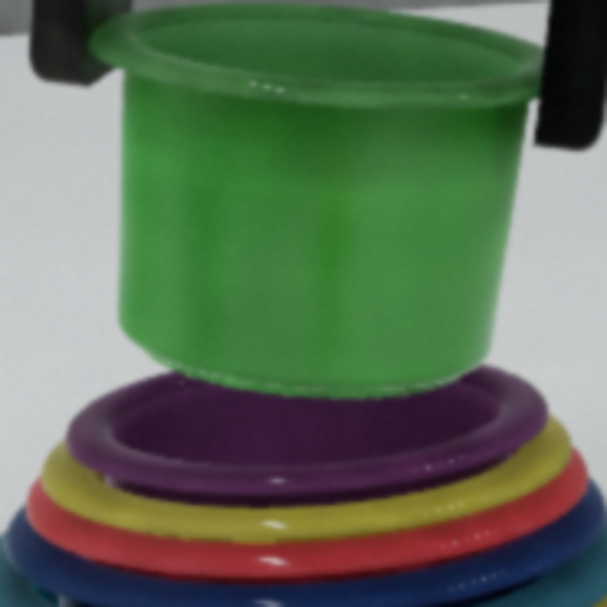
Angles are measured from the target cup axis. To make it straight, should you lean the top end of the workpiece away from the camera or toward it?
away

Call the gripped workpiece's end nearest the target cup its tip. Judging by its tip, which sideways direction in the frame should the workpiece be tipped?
Right

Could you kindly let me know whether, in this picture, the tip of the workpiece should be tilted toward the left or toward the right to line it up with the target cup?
The tip should be tilted toward the right.

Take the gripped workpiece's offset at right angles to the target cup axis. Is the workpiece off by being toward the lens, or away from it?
Toward the lens, 9 mm.

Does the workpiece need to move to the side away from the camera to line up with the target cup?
Yes

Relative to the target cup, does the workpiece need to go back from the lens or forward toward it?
Back from the lens, 9 mm.
